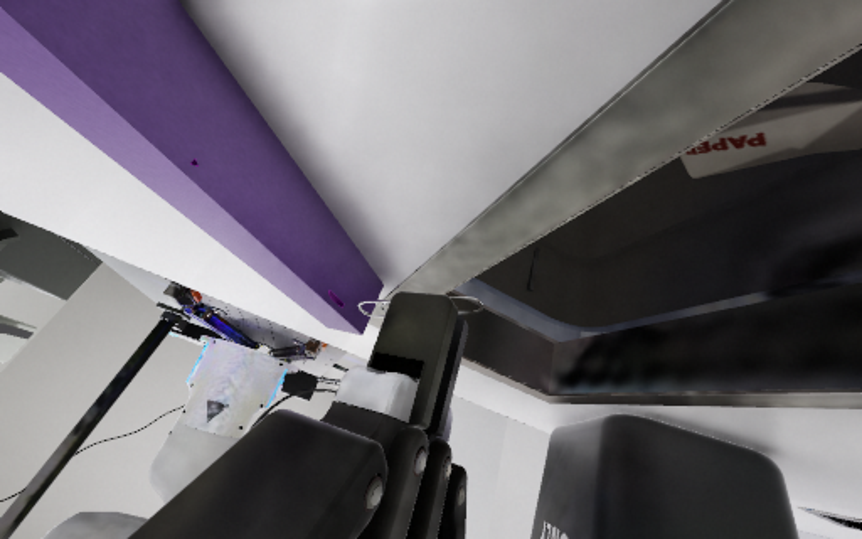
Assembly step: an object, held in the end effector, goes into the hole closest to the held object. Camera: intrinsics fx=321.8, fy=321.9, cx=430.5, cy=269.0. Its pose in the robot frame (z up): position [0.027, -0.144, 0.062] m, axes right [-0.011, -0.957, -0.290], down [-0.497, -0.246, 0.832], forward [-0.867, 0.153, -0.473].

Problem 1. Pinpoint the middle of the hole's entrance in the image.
[336, 299]
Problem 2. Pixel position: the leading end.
[359, 309]
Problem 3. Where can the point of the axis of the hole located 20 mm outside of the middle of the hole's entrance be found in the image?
[381, 307]
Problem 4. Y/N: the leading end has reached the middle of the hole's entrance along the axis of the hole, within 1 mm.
No
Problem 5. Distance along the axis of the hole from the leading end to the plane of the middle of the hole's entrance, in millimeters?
11.2 mm
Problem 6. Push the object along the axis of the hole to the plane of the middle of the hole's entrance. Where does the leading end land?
[335, 304]
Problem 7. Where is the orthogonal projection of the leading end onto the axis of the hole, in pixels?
[360, 304]
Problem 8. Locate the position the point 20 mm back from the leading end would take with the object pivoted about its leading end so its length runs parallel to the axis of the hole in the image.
[407, 318]
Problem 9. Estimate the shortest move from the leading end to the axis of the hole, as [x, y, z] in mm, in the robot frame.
[0.8, 0.2, -1.8]
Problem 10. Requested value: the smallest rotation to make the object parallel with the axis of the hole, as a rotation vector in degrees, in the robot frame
[-9, -2, -5]
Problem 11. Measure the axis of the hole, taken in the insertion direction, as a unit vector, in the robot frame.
[-0.25, 0.97, 0.00]
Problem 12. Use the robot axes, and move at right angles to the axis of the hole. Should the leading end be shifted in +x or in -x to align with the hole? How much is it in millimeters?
0.8 mm +x
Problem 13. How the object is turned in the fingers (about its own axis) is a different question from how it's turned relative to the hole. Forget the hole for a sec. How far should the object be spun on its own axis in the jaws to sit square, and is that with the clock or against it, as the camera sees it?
9.7 degrees against the clock
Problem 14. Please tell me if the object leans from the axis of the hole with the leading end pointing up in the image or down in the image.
Down
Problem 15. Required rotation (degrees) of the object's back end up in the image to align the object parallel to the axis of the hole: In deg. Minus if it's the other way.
-10.1
